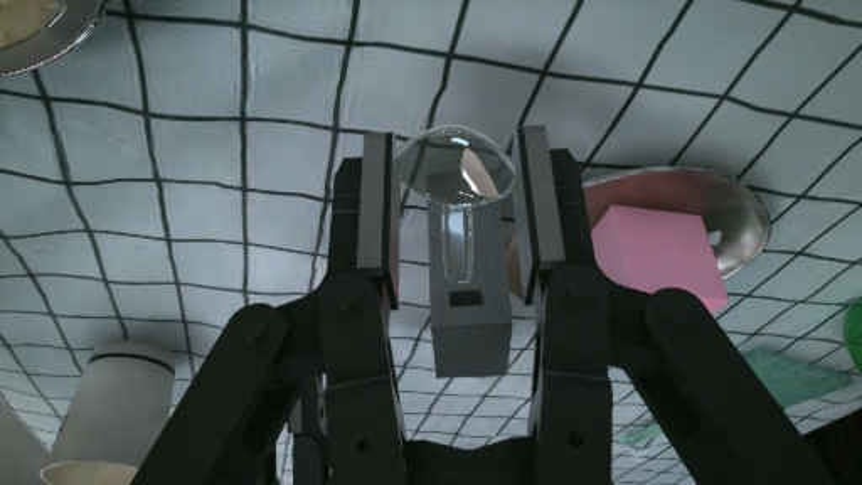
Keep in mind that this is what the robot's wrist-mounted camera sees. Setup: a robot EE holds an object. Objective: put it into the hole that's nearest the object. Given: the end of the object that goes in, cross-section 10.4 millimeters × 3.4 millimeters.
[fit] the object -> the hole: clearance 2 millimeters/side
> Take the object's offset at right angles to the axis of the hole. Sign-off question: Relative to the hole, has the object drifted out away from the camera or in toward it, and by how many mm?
Out away from the camera, 6 mm
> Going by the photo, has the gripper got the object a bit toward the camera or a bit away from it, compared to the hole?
A bit away from the camera, 6 mm.
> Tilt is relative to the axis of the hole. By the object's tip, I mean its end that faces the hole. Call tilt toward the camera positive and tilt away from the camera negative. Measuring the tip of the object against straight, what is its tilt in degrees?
-15°
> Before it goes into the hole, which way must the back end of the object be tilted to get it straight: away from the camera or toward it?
The back end must be tilted 15° away from the camera.
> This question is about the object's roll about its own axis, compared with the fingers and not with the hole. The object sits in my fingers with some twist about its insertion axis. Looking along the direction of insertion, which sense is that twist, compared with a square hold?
Clockwise
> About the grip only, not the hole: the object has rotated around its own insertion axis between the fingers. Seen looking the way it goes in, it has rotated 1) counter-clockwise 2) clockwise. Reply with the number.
2
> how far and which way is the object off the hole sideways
3 mm left
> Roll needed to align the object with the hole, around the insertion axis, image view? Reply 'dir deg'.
ccw 9
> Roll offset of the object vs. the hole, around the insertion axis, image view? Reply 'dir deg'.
cw 9
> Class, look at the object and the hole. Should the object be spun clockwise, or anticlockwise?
anticlockwise
